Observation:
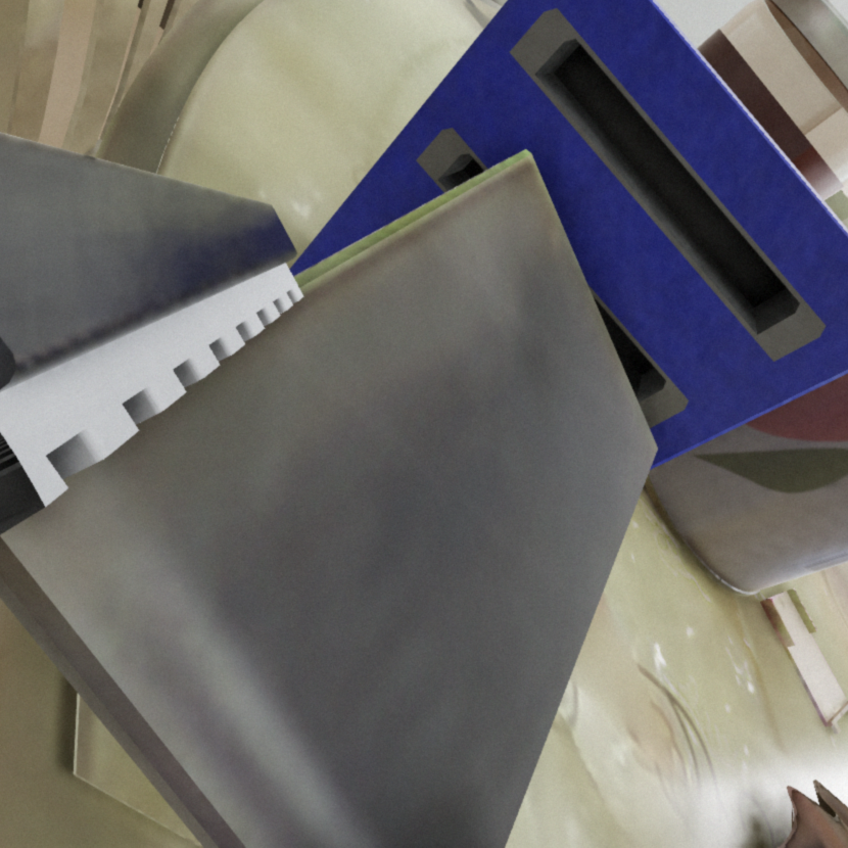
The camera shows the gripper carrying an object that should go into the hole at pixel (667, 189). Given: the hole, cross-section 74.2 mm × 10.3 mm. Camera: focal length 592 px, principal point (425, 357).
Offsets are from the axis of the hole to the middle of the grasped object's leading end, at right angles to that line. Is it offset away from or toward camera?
Away
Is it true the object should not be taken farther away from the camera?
Yes
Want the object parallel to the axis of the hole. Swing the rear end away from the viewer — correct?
No
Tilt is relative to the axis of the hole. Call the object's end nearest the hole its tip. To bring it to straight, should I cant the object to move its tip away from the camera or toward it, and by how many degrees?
Tip away from the camera, 7°
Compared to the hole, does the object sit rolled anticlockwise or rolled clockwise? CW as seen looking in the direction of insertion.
Clockwise
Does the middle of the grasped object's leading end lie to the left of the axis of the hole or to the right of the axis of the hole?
Left
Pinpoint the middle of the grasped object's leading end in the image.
(586, 312)
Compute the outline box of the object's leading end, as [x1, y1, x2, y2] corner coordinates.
[503, 146, 661, 452]
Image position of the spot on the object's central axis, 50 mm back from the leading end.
(481, 452)
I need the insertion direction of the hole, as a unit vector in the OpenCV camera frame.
[0.41, -0.41, 0.81]
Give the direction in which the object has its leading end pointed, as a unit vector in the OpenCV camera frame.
[0.51, -0.47, 0.72]
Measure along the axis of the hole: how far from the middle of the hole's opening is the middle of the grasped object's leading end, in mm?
Hard to tell from nearly end-on: about 15 to 30 mm. A side view would settle it.
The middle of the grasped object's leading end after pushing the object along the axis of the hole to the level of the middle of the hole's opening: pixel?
(601, 285)
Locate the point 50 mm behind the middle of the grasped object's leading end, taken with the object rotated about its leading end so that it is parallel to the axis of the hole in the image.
(519, 436)
